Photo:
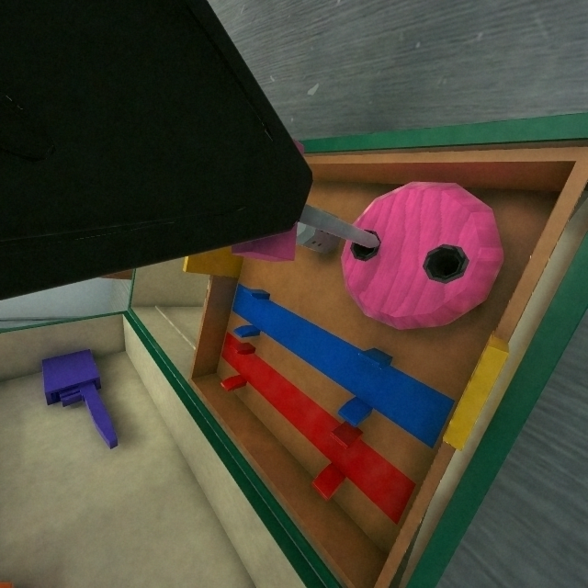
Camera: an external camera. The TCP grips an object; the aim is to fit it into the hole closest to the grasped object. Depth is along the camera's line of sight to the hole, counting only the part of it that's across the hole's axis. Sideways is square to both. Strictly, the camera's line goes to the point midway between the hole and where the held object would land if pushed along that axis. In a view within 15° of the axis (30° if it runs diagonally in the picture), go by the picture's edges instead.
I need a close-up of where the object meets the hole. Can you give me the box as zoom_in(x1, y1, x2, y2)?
zoom_in(310, 180, 450, 320)
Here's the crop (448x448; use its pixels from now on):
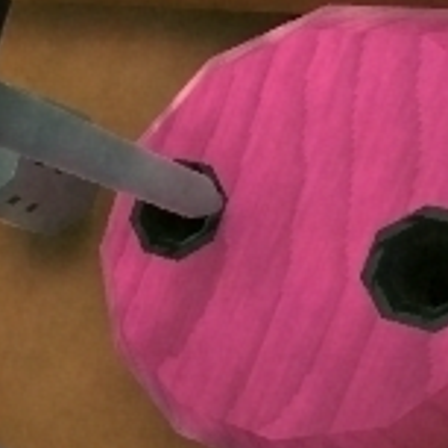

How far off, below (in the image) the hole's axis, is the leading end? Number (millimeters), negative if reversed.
-2.0

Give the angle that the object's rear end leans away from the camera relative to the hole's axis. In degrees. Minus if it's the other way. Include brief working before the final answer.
Leading end at (215, 204)
30 mm back along its center line: (14, 121)
If it were straight, that would be at (41, 120)
The difference has a component of 25.9 px away from the camera
At about 11.09 px/mm, that's 25.9 / 11.09 = 2.3 mm
Its rear end leans asin(2.3 / 30) = 4° that way, so its leading end points towards the camera
Answer: 4

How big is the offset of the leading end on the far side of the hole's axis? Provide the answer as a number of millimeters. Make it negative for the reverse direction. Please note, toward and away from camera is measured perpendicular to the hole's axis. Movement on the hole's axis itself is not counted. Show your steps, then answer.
Leading end at (215, 204), hole at (176, 209)
Gap along the axis ≈ 1.7 mm
Pushed straight in, it lands at (222, 208)
Its miss has a component of 40.2 px towards the camera
Scale that way ≈ 9.01 px/mm
Offset = 40.2 / 9.01 = 4.5 mm
Answer: -4.5

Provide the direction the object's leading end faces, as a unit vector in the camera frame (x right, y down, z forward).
[0.71, 0.05, 0.70]

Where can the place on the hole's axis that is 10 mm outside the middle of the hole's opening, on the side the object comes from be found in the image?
(129, 189)
